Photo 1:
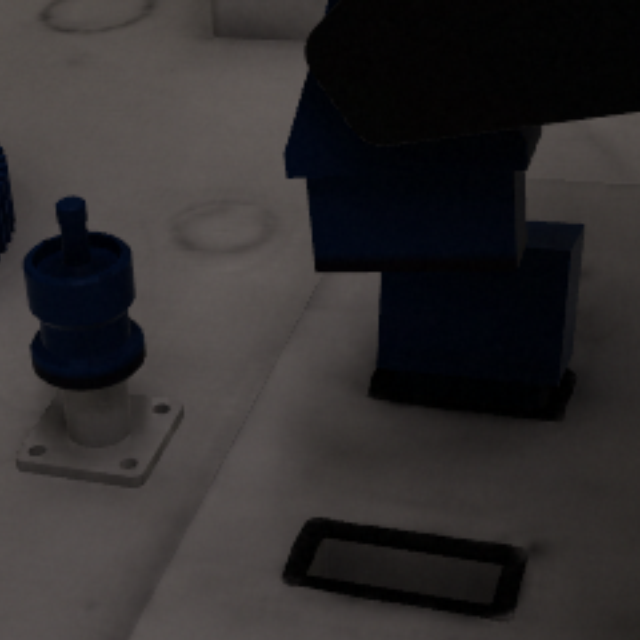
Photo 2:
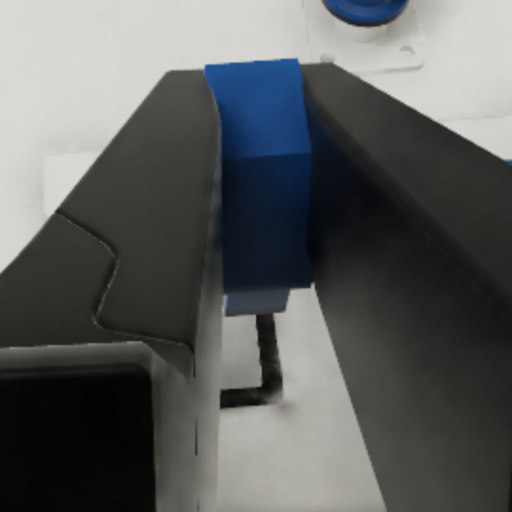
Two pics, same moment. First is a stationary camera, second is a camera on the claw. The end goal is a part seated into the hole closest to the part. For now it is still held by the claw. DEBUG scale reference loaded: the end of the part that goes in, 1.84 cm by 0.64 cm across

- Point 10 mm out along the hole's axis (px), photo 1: (405,491)
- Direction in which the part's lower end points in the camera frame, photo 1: [0.18, 0.84, 0.51]
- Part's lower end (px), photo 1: (420,257)

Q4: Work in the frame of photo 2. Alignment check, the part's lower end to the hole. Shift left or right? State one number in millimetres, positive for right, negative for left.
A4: -2.7

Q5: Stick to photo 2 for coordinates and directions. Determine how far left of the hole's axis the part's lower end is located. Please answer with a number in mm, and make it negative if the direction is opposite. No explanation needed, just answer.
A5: -2.7

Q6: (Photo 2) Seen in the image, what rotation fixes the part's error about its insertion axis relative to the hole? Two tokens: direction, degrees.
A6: clockwise 2

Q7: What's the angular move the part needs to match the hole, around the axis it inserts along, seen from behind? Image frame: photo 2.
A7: 2 degrees clockwise
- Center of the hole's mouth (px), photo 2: (226,311)
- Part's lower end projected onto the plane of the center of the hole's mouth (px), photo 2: (247,312)

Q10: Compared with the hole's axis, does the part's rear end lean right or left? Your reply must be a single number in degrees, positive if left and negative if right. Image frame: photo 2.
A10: -4
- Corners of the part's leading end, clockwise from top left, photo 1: (331,245), (527,242), (516,270), (315,272)
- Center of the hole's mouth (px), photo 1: (403,567)
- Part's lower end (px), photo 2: (243,230)

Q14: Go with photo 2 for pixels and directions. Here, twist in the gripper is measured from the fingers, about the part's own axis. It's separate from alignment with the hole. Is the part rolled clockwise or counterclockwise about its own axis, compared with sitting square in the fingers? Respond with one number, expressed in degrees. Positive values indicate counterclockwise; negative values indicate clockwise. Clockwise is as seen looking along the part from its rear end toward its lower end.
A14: 2
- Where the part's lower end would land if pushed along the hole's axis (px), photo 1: (413,552)

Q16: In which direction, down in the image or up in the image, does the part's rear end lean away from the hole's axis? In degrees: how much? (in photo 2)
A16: 6° up

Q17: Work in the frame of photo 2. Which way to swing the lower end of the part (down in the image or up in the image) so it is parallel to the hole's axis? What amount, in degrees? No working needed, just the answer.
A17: 6° up
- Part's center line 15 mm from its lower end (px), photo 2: (251,166)
